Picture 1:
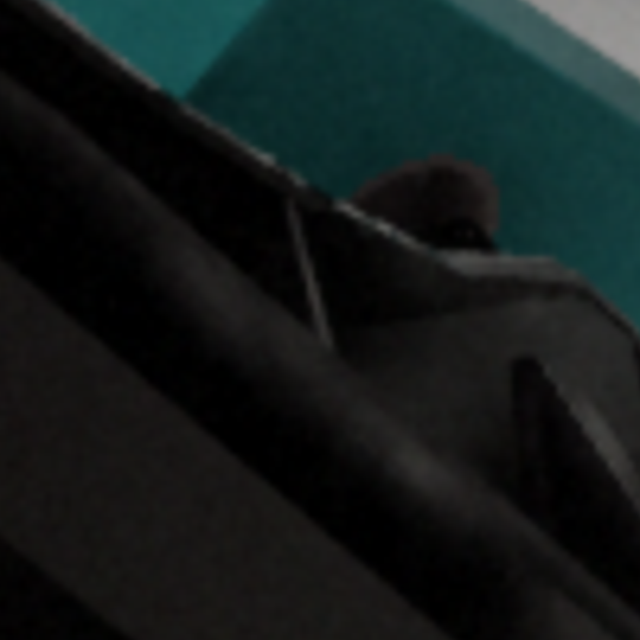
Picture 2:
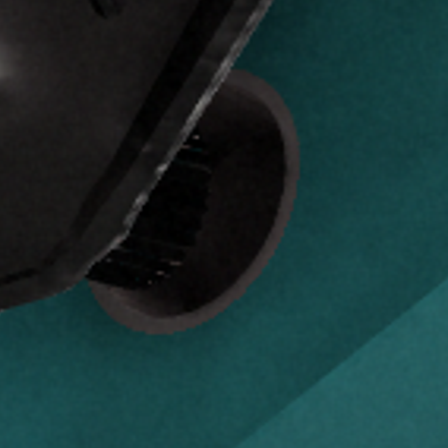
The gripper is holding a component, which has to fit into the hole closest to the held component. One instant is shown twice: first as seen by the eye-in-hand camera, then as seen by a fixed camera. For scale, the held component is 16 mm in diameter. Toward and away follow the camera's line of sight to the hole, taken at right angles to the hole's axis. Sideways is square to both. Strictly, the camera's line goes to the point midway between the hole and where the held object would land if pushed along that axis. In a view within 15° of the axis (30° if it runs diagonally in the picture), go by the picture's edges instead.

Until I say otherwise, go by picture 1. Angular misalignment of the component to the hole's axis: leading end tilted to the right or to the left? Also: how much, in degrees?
Left, 2 degrees
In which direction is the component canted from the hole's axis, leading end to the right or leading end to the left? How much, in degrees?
Left, 2 degrees
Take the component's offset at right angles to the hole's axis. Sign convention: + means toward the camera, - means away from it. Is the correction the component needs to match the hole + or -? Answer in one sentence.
The correction is +.
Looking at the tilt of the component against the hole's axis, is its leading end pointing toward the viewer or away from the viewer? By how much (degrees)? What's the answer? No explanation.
Toward, 11 degrees
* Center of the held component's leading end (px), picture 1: [416, 272]
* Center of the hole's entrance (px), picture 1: [398, 253]
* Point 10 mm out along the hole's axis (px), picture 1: [449, 320]
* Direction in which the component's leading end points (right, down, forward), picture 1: [-0.57, -0.59, 0.57]
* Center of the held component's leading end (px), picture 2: [156, 201]
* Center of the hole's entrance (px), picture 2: [187, 198]
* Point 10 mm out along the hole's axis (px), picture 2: [108, 160]
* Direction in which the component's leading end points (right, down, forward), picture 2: [0.66, 0.25, 0.71]
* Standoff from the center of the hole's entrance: 1.8 mm
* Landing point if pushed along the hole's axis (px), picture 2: [171, 208]
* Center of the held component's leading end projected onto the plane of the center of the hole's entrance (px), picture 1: [407, 260]
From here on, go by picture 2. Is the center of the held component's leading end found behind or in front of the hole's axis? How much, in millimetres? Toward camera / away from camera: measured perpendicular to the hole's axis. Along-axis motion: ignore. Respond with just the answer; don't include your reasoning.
Behind, 1.3 mm
